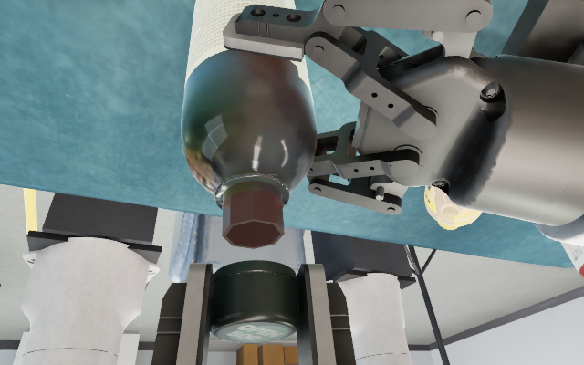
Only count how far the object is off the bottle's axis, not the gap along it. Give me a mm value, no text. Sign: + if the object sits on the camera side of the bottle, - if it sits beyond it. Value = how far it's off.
5

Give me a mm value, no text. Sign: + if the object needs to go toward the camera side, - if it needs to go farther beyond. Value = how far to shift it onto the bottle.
-5

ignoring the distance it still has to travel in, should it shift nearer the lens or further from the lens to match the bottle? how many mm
further from the lens, 5 mm
